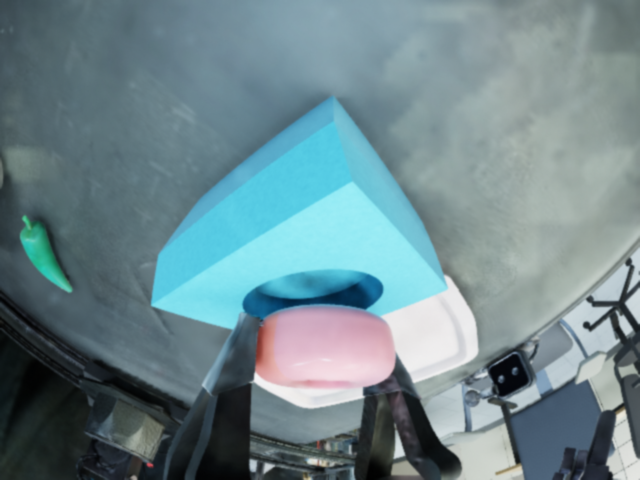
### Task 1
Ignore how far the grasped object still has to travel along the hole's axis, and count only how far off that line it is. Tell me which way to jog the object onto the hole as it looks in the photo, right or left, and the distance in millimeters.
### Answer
Left, 3.1 millimeters

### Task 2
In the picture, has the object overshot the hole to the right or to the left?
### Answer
It has overshot to the right.

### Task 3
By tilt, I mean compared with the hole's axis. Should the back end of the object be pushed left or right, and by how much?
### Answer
Right, 9°

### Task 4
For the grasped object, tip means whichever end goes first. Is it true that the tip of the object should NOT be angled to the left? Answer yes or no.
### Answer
no

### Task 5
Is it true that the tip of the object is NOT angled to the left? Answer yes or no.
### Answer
yes
